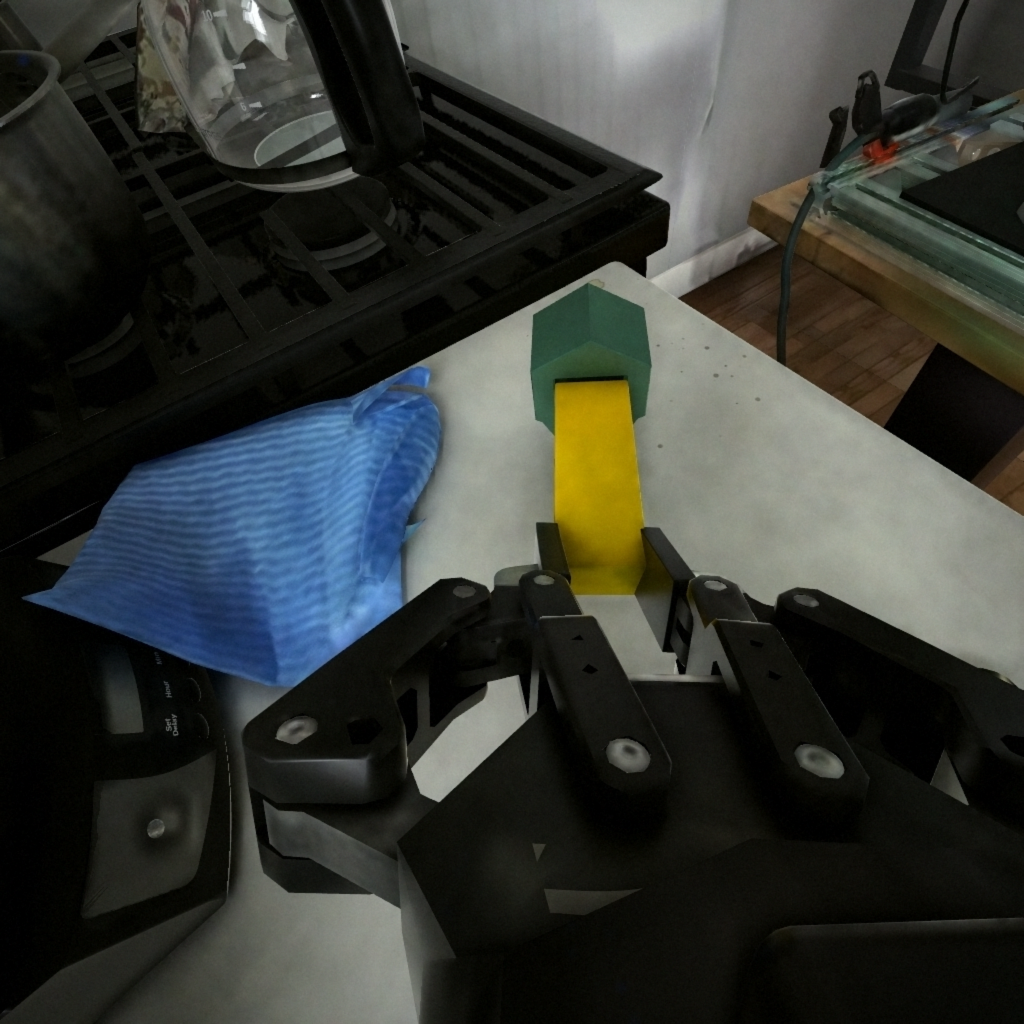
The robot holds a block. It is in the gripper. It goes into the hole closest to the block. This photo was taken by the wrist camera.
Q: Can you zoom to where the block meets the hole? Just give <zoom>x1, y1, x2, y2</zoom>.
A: <zoom>420, 310, 770, 660</zoom>
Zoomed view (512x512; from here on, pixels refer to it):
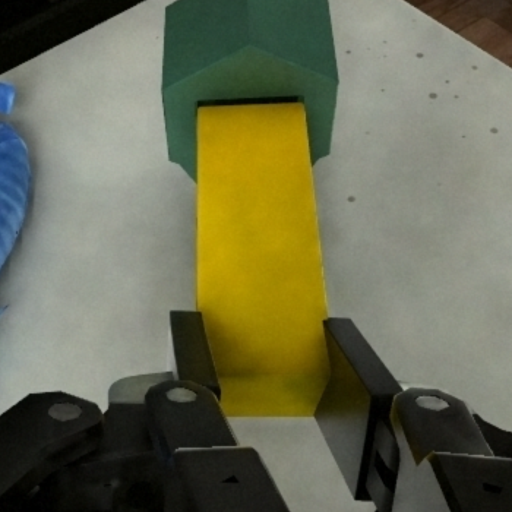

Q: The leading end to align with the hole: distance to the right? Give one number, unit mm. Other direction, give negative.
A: -0.2

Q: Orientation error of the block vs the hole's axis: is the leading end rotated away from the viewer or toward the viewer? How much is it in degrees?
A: away, 3°

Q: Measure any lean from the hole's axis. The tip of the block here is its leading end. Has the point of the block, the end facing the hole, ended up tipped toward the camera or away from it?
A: Away from it
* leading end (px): [249, 129]
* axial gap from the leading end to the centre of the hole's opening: 2.0 mm
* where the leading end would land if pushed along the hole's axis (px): [249, 124]

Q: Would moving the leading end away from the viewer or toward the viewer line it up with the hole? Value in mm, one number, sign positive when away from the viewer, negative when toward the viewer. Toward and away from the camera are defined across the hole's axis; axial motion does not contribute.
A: 0.3

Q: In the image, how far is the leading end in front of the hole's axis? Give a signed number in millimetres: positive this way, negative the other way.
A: 0.3

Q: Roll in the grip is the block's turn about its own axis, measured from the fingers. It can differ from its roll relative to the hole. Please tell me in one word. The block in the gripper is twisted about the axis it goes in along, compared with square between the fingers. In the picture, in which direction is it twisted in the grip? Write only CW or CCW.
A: CCW

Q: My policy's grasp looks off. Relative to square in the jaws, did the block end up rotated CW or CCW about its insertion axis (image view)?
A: CCW
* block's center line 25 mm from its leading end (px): [253, 196]
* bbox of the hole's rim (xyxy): [194, 95, 304, 152]
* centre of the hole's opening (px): [248, 124]

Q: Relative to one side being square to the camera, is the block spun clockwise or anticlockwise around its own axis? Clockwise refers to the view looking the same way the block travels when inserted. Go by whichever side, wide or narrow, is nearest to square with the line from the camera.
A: clockwise
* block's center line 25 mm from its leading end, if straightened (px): [252, 199]
